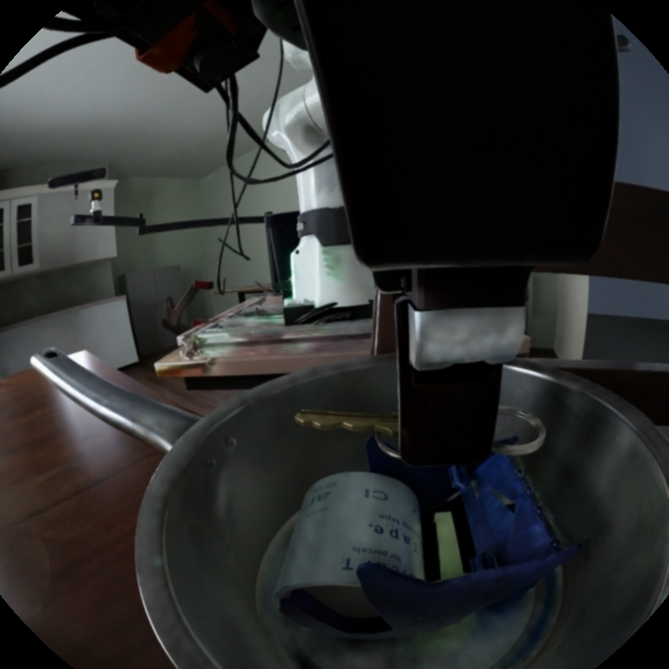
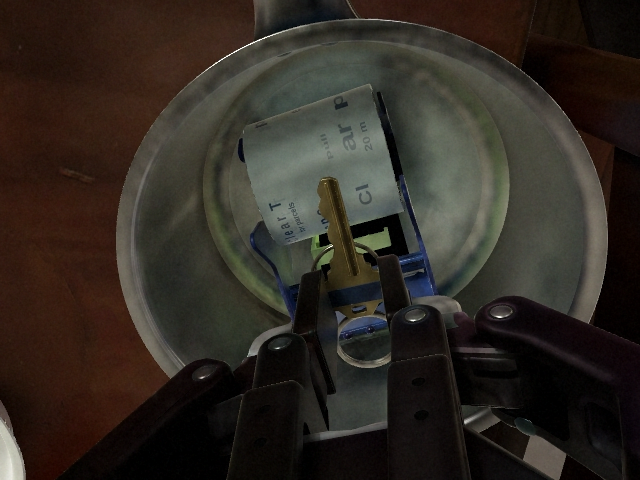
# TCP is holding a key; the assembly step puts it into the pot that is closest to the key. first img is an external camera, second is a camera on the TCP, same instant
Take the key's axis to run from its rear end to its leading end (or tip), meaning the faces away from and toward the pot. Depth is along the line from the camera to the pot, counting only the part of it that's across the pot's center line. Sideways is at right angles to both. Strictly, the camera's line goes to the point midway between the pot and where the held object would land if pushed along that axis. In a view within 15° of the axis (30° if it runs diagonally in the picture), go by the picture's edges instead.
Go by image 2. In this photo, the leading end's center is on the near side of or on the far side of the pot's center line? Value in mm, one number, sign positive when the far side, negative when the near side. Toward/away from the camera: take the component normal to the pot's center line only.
9.3
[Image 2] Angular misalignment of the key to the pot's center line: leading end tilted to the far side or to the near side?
Near side
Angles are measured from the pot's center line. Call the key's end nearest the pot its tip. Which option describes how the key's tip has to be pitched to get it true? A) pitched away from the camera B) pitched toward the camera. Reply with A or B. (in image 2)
A
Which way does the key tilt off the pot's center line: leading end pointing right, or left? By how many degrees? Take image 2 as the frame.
Left, 1°
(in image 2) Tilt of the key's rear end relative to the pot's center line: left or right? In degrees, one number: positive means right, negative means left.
1
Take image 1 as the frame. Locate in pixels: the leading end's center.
[463, 436]
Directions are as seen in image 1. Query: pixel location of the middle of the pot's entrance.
[429, 438]
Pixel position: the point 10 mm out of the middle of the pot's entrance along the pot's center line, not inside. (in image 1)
[431, 407]
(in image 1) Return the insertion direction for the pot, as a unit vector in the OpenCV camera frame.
[0.10, 0.97, 0.24]
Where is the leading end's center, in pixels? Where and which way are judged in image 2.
[358, 305]
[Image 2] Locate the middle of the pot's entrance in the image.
[356, 277]
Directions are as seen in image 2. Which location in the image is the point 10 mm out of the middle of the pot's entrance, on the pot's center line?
[357, 293]
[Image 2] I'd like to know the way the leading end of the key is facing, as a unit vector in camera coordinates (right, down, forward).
[0.02, -0.45, 0.89]
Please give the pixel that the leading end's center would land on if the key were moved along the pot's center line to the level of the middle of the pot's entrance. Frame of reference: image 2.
[358, 303]
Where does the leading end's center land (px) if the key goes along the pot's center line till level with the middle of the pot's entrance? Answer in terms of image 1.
[463, 440]
